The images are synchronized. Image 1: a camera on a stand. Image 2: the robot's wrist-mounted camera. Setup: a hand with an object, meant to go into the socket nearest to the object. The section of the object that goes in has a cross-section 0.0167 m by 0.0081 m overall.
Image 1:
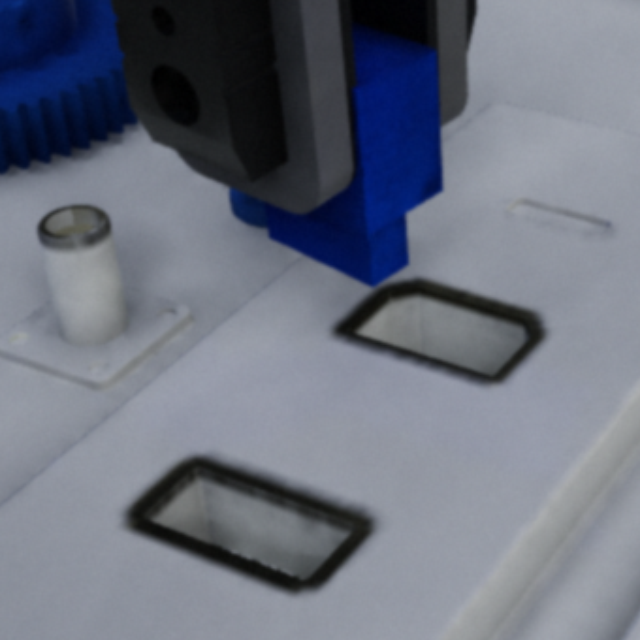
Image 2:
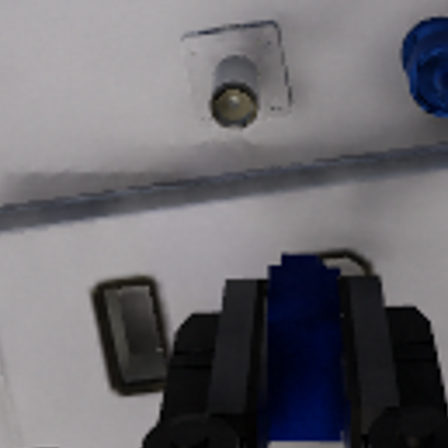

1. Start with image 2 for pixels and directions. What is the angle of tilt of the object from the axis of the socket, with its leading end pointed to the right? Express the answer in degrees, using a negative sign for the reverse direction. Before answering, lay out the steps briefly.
Leading end at (302, 296)
20 mm back along its center line: (304, 362)
If it were straight, that would be at (302, 362)
The difference has a component of 1.7 px to the right
At about 6.42 px/mm, that's 1.7 / 6.42 = 0.3 mm
Its rear end leans asin(0.3 / 20) = 1° that way, so its leading end points to the left
So: -1
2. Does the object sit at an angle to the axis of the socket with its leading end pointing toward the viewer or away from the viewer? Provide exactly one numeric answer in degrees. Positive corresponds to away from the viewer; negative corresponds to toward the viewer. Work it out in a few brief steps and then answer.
If it were straight, the object would be seen about 30° from end-on
It's seen about 30° from end-on
Its rear end leans 30 - 30 = 0°
So: 0
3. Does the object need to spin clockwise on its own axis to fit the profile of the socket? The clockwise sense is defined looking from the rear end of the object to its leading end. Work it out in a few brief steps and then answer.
Across its leading end, its midline runs from (279, 296) to (325, 297)
Matched to the socket, that would run from (279, 300) to (325, 293)
So it's rolled about 10° clockwise
So: no
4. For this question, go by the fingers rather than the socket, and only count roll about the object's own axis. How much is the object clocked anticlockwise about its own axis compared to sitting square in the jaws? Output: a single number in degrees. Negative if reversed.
-3
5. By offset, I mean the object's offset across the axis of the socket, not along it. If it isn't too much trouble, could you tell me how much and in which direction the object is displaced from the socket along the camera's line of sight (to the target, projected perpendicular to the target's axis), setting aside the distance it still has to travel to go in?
9.1 mm toward the camera
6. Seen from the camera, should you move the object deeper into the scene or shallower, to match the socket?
Deeper
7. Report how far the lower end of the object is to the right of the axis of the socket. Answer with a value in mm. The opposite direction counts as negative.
-6.1
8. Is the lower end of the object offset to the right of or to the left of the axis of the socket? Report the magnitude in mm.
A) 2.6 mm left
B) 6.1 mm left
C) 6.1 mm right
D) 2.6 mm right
B
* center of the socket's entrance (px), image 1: (445, 326)
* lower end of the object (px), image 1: (344, 247)
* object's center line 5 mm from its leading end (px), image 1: (341, 210)
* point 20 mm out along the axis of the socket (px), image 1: (436, 182)
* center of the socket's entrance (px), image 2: (337, 308)
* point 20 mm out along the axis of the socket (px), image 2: (340, 371)
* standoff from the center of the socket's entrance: 11.3 mm
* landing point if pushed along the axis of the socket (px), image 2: (302, 264)
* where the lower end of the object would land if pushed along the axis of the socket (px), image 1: (352, 327)
